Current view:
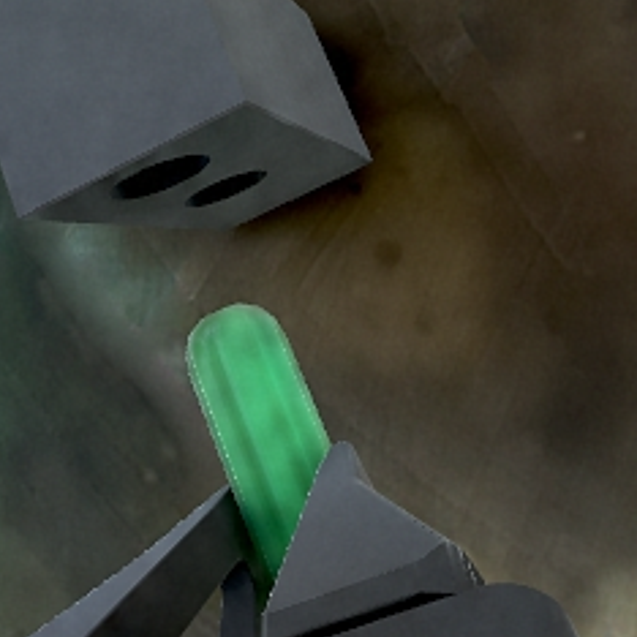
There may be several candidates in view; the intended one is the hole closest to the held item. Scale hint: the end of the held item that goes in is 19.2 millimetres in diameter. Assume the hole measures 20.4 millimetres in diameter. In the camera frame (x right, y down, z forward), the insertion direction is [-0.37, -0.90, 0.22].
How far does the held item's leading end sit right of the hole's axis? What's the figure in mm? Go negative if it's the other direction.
1.7
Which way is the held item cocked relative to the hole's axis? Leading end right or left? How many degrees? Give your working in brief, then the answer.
Leading end at (220, 310)
30 mm back along its center line: (280, 463)
If it were straight, that would be at (279, 463)
The difference has a component of 1.5 px right
At about 5.49 px/mm, that's 1.5 / 5.49 = 0.3 mm
Its rear end leans asin(0.3 / 30) = 1° that way, so its leading end points left
So: 1° left
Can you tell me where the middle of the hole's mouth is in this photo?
(160, 177)
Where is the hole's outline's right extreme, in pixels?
(210, 158)
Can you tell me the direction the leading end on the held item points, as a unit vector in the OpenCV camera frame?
[-0.38, -0.89, 0.25]
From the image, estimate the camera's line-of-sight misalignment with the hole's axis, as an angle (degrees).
75
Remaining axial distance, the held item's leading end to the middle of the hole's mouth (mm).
27.2 mm
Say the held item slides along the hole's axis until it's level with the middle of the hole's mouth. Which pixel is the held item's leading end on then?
(171, 181)
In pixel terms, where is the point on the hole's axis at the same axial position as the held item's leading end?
(210, 311)
